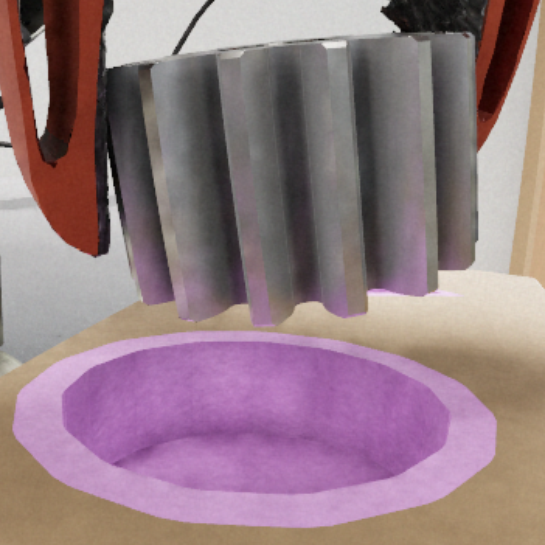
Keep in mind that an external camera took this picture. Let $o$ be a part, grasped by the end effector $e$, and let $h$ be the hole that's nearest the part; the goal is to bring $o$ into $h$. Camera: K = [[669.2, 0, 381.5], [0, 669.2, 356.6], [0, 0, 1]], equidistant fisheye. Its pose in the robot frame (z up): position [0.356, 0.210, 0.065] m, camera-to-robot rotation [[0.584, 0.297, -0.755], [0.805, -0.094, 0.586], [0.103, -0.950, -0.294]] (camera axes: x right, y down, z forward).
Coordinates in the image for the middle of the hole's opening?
[256, 397]
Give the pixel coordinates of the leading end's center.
[304, 252]
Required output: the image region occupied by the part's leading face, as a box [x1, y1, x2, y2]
[133, 204, 476, 328]
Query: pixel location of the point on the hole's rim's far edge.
[263, 341]
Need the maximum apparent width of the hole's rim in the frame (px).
389
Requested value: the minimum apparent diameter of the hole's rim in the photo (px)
151
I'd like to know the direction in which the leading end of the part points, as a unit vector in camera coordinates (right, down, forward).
[0.06, 0.88, 0.48]
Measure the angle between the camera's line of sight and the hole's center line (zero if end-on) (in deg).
69
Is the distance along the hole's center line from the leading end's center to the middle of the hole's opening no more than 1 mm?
No
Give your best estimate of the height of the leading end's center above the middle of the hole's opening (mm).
16
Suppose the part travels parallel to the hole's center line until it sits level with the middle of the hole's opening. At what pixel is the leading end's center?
[294, 378]
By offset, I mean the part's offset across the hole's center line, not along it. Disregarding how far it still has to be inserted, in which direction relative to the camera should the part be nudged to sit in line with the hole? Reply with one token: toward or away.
toward
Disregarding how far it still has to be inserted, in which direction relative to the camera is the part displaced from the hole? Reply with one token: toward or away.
away
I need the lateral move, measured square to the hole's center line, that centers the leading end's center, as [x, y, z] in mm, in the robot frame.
[4.2, -7.5, 0.0]
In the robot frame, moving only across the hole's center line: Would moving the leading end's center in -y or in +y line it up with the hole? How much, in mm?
8 mm -y
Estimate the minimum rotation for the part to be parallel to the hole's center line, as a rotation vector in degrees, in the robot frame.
[-14, -4, 0]
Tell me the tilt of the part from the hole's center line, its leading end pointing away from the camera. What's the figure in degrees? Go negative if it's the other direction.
10
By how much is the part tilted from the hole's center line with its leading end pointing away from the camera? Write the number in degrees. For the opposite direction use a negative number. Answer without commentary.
10
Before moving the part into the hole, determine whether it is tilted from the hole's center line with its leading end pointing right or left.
Right
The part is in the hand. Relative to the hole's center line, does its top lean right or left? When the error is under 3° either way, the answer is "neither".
Left
